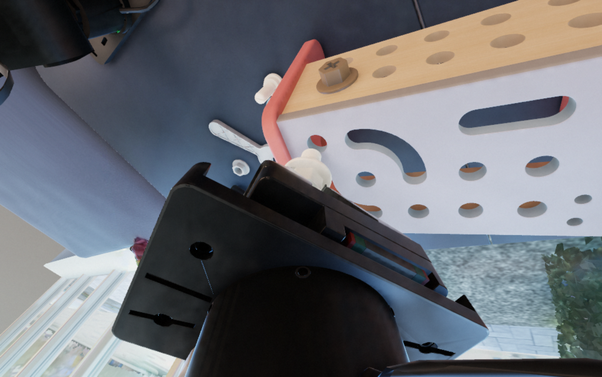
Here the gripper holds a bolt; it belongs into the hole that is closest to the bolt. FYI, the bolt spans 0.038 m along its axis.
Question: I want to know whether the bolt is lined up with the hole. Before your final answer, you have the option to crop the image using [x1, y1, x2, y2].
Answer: [250, 100, 350, 200]
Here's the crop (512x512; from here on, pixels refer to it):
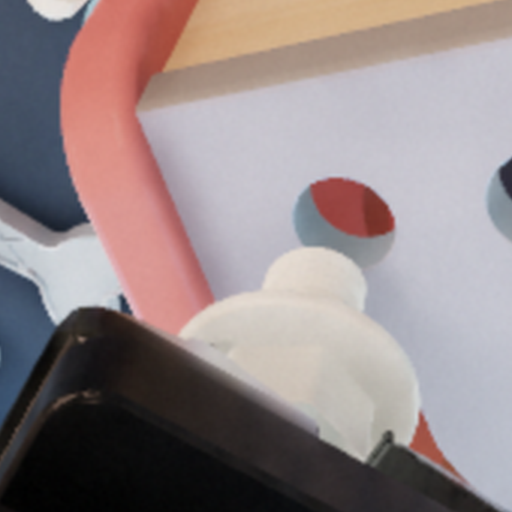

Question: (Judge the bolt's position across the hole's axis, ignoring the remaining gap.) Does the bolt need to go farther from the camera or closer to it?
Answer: Closer to the camera, by 2.8 mm.

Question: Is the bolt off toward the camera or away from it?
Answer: away

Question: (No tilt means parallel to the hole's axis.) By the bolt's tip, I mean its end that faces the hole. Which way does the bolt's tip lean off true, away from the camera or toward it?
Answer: Away

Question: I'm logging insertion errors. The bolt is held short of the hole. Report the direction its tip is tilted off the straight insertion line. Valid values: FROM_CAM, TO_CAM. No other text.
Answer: FROM_CAM
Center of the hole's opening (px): [343, 225]
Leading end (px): [320, 279]
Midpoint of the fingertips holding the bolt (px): [274, 433]
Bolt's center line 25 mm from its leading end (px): [295, 393]
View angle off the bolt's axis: 36°
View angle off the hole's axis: 36°
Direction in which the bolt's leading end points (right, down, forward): [0.16, -0.67, 0.72]
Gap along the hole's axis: 10.3 mm
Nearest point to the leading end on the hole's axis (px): [324, 264]
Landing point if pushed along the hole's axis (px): [339, 240]
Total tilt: 8°
